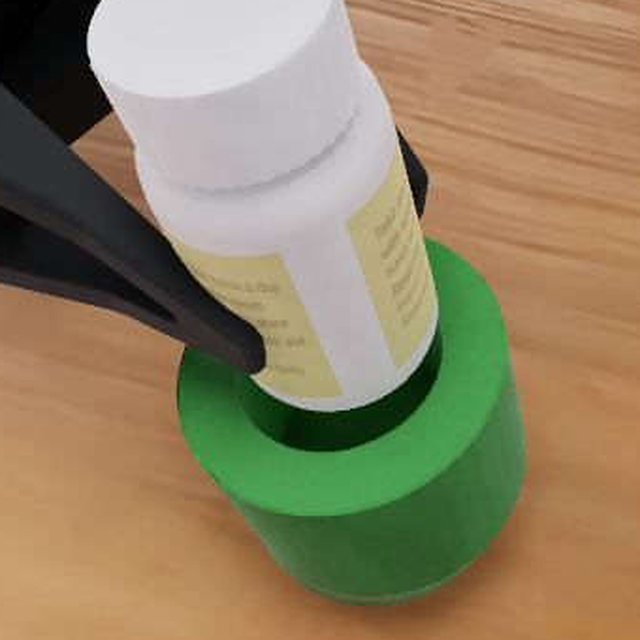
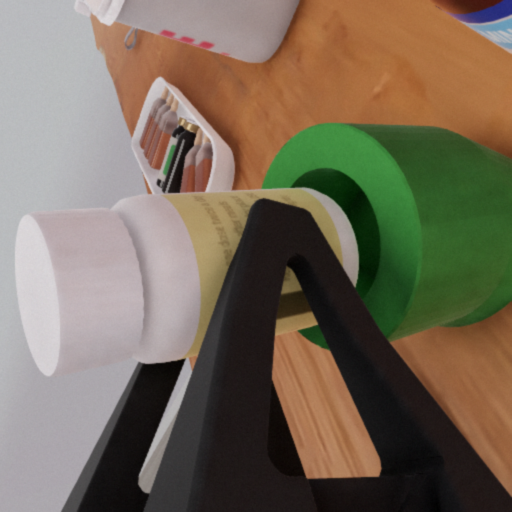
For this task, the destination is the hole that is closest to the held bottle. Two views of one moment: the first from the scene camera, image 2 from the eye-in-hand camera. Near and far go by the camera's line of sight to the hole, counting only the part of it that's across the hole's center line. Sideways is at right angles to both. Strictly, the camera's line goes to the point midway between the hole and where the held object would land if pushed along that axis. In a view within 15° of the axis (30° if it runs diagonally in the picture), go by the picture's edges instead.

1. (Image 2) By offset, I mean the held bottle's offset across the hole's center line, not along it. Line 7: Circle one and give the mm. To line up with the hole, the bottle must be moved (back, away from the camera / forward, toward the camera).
Forward, toward the camera, 3.2 mm

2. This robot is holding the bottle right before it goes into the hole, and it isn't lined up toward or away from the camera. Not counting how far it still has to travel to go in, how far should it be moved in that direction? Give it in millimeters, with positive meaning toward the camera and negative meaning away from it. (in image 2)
+3.2 mm

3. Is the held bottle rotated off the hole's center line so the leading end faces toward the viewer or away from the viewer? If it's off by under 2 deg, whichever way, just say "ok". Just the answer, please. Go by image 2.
ok

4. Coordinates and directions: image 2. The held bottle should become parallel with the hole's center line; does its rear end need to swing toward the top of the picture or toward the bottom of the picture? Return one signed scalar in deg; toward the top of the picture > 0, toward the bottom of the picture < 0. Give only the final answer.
-1

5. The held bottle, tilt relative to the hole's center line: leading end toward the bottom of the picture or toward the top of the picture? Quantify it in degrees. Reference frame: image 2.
1 deg down
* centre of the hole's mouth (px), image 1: (337, 355)
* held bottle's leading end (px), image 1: (341, 330)
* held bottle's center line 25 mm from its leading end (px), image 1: (308, 248)
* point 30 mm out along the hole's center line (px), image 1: (292, 257)
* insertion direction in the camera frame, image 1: [0.19, 0.56, 0.80]
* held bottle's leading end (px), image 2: (314, 255)
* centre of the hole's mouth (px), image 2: (323, 240)
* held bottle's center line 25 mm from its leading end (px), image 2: (240, 265)
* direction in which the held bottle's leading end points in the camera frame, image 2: [0.81, -0.11, 0.58]
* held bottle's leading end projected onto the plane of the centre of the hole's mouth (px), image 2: (317, 254)
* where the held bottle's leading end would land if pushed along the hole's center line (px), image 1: (343, 334)
